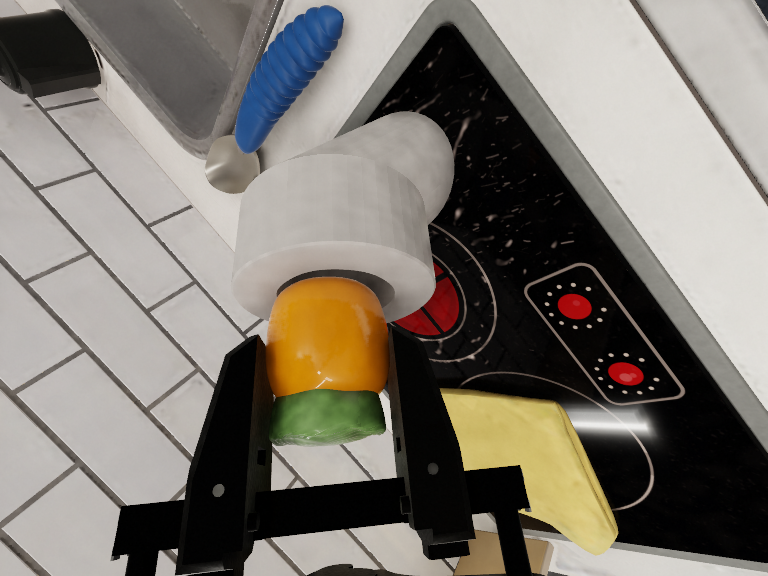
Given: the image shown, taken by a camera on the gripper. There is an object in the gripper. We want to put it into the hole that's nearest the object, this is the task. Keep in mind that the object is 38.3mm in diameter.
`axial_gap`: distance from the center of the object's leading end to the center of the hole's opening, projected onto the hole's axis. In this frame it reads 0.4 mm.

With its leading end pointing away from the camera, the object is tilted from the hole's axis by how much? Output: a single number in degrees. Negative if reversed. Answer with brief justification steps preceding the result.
If it were straight, the object would be seen about 64° from end-on
It's seen about 66° from end-on
Its tail end leans 66 - 64 = 2° farther from the camera, so its leading end points closer to the camera
Answer: -2
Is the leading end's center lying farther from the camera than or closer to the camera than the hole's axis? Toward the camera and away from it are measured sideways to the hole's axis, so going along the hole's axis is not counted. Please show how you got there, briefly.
Leading end at (328, 293), hole at (336, 297)
Gap along the axis ≈ 0.4 mm
Pushed straight in, it lands at (328, 292)
Its miss has a component of 5.2 px closer to the camera
Scale that way ≈ 1.24 px/mm
Offset = 5.2 / 1.24 = 4.2 mm
Answer: closer
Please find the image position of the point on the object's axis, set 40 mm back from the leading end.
(329, 416)
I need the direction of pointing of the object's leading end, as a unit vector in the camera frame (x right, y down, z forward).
[-0.06, -0.91, 0.41]
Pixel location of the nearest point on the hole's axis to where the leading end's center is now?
(336, 298)
